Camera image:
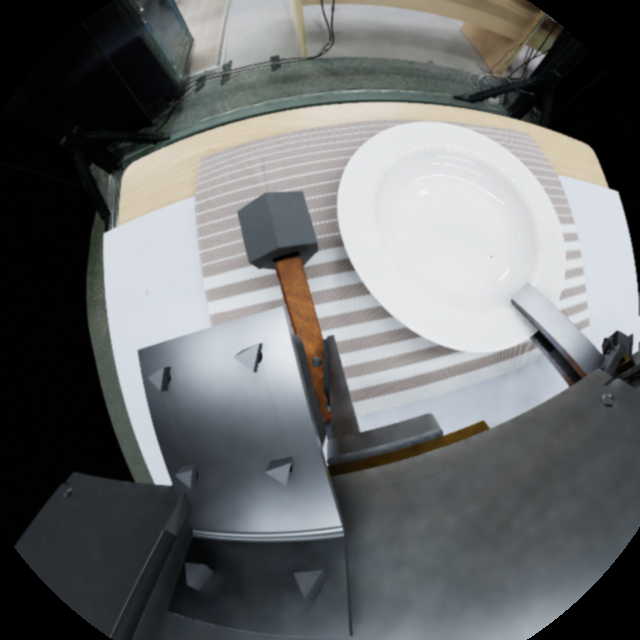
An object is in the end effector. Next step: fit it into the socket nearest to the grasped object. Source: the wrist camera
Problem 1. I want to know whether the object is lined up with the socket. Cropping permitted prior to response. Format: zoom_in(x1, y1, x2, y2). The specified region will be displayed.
zoom_in(220, 210, 360, 350)
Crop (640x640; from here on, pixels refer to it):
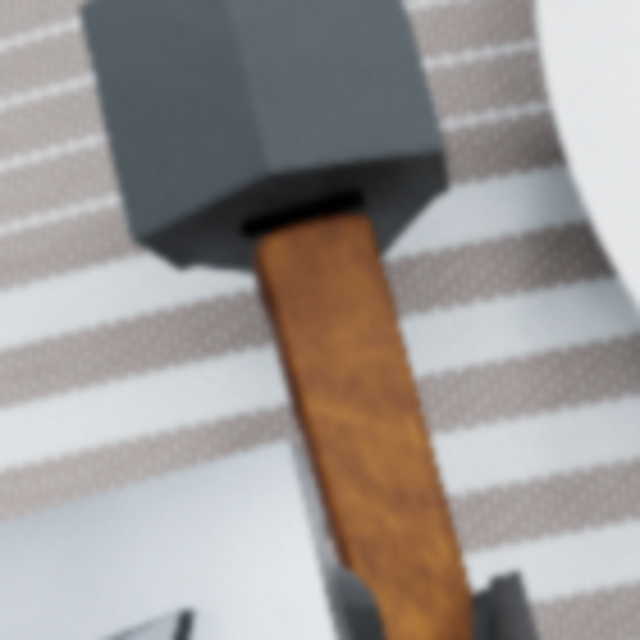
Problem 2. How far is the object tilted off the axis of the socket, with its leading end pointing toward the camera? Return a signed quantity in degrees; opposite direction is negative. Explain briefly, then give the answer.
If it were straight, the object would be seen about 77° from end-on
It's seen about 76° from end-on
Its tail end leans 77 - 76 = 1° toward the camera, so its leading end points away from the camera
=> -1
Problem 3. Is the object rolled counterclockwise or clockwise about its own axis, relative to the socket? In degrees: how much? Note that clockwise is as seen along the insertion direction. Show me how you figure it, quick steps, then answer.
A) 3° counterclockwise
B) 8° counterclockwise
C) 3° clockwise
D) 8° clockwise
Across its leading end, its midline runs from (248, 245) to (362, 214)
Matched to the socket, that would run from (249, 246) to (362, 212)
So it's rolled about 8° clockwise
=> D
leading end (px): (305, 229)
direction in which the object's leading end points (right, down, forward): [-0.28, -0.96, -0.01]
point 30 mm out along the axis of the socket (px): (360, 435)
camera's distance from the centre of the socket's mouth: 15.8 cm
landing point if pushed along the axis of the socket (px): (300, 210)
